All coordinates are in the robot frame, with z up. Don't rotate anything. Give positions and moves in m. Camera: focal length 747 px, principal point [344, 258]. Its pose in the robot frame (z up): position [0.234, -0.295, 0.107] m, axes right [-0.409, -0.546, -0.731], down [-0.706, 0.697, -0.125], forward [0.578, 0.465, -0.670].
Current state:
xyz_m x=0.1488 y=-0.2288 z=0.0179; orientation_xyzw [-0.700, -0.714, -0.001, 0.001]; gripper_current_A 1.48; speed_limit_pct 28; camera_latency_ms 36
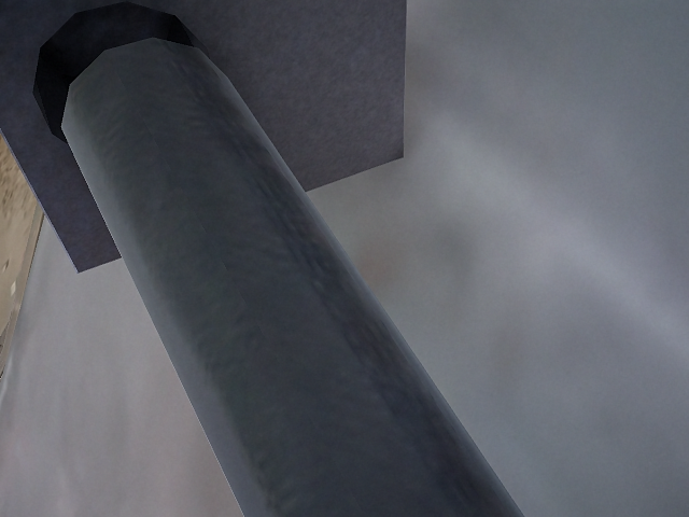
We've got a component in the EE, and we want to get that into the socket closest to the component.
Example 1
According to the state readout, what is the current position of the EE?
x=0.1488 y=-0.2288 z=0.0179
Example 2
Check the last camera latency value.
36 ms
